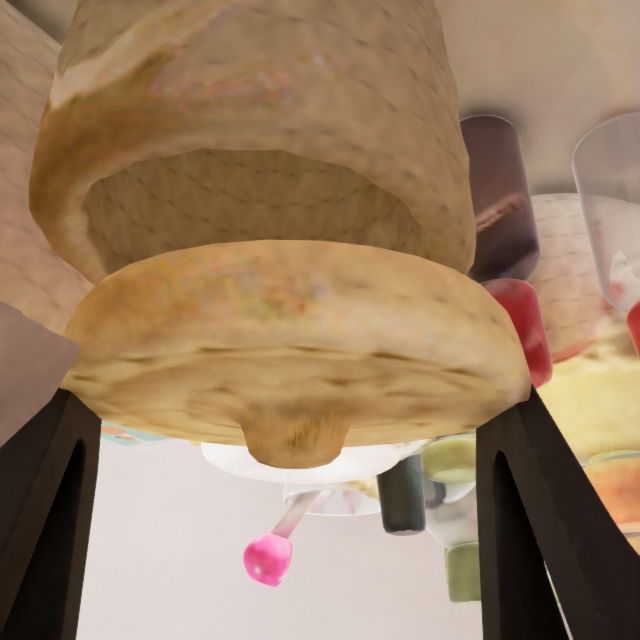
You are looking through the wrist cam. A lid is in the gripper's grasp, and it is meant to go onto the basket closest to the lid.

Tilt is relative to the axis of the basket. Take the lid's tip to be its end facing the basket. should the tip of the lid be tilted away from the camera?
yes

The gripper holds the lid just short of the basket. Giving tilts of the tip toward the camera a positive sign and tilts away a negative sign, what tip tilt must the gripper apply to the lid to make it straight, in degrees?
-8.2°

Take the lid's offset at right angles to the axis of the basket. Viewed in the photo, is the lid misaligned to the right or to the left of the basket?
Right

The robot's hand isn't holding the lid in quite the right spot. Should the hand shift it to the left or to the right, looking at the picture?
It should shift it to the left.

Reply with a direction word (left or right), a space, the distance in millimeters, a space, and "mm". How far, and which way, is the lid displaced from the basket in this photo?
right 6.0 mm
